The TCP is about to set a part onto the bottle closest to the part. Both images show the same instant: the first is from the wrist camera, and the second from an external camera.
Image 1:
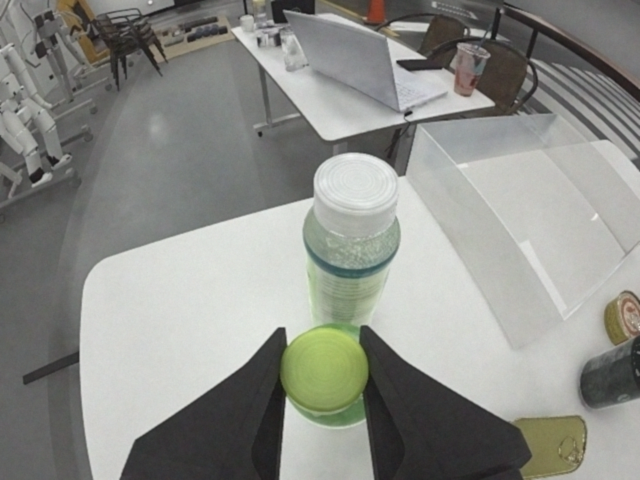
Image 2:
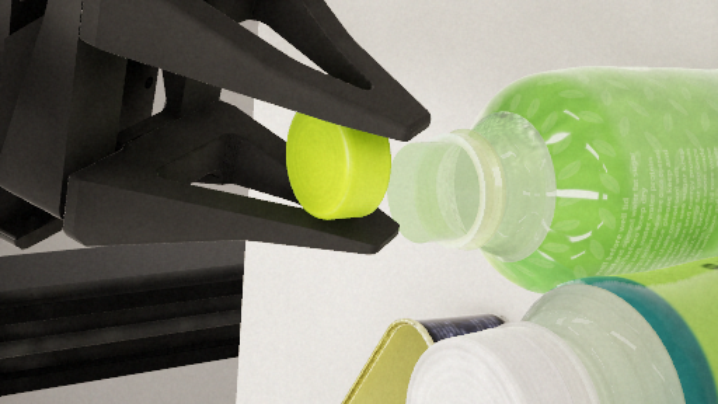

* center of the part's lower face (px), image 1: [324, 374]
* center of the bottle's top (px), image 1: [339, 357]
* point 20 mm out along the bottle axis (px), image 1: [341, 346]
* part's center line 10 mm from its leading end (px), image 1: [324, 368]
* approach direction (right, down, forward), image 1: [0.02, 0.57, 0.82]
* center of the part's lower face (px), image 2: [354, 156]
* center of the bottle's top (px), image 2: [415, 192]
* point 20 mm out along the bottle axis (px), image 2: [349, 198]
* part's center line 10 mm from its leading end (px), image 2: [321, 159]
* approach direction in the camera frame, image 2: [0.83, -0.07, 0.55]
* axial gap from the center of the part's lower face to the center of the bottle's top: 14.7 mm
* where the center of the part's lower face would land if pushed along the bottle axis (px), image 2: [403, 153]
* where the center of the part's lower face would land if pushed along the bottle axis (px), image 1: [324, 379]

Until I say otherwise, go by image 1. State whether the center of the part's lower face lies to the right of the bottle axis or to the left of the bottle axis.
left

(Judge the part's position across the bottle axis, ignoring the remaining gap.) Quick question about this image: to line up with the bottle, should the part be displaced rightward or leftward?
It should be displaced rightward.

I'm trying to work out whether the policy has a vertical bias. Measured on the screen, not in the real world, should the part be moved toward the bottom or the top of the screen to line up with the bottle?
Top

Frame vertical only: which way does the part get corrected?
Toward the top

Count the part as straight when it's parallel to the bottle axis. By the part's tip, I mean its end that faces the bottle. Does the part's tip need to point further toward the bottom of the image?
No

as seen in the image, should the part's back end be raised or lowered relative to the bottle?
it should be lowered.
